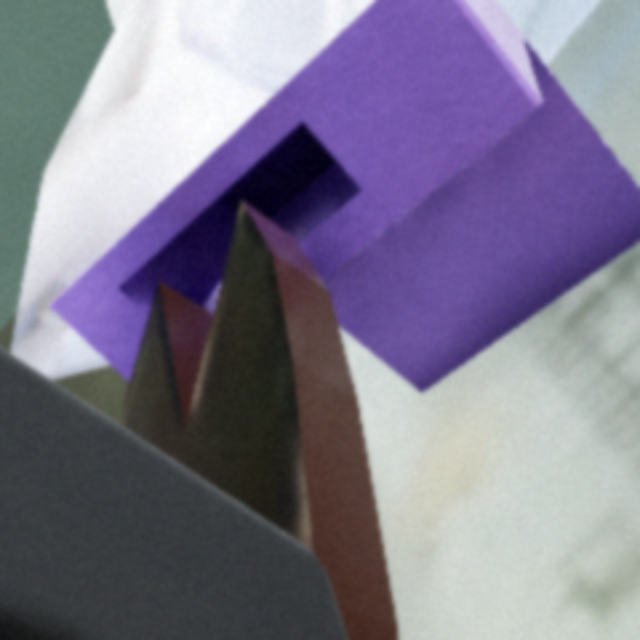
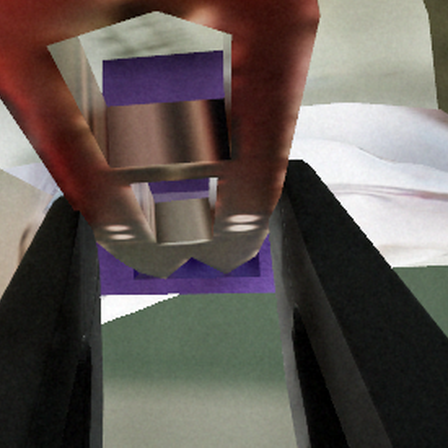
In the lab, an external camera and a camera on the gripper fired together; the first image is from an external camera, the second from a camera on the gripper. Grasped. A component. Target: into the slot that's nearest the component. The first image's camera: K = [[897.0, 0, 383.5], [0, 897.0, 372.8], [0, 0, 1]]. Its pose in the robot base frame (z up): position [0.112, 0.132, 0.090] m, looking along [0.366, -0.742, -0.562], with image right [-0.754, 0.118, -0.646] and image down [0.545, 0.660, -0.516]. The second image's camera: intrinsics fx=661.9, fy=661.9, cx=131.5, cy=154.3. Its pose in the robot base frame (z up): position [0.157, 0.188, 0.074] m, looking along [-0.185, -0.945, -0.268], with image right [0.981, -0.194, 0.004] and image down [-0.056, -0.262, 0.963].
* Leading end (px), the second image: (193, 261)
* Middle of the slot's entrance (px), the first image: (235, 241)
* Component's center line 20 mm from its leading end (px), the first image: (220, 437)
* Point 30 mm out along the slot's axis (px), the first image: (115, 407)
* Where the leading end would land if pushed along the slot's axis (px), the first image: (236, 243)
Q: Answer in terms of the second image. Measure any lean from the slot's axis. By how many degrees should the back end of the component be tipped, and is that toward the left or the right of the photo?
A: 2.8°, toward the left.
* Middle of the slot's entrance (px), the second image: (194, 258)
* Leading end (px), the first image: (226, 256)
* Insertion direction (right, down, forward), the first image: [0.09, -0.46, 0.88]
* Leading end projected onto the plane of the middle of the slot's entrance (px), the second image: (195, 257)
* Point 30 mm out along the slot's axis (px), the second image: (176, 302)
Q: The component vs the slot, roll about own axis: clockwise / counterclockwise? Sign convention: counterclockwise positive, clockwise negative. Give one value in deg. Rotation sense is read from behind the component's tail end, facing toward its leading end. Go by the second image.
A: 2.5
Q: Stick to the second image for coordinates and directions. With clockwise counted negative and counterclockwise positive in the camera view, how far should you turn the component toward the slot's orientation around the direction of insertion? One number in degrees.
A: -2.5°
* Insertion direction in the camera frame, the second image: [0.18, -0.06, 0.98]
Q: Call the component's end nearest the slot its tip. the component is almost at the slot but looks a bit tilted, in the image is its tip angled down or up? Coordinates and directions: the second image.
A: its tip is angled down.
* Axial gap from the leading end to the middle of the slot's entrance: 3.5 mm
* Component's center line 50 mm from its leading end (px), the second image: (178, 185)
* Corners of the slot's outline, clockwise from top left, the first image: (118, 288), (302, 121), (362, 190), (176, 345)
